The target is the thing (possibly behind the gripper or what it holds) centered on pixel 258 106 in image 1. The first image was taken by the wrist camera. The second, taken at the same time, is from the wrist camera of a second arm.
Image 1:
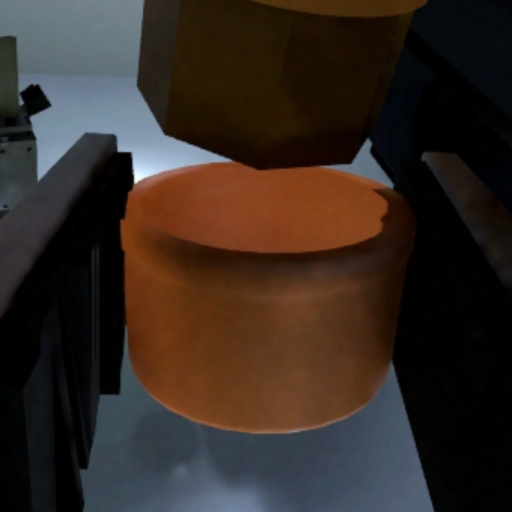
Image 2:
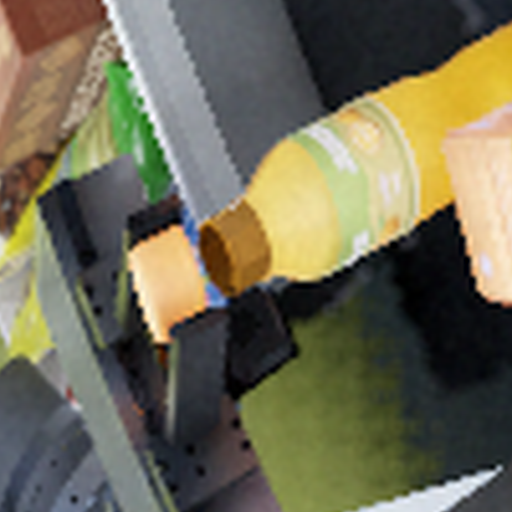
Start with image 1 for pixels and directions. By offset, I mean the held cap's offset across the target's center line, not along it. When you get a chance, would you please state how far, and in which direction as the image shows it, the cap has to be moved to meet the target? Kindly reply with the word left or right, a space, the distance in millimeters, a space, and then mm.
left 3.0 mm
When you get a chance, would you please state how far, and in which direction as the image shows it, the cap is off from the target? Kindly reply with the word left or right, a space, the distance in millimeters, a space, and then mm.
right 3.0 mm
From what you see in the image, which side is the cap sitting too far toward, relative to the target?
The right
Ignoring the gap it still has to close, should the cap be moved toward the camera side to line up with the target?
No
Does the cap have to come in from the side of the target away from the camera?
No
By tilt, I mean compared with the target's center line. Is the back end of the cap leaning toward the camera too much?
Yes
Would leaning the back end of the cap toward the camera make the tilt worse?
Yes
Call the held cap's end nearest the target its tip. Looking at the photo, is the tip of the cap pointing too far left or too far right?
It's pointing too far left.
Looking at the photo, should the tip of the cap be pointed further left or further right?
It should be pointed further right.
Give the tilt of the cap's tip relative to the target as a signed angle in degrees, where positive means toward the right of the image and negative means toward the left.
-10.4°
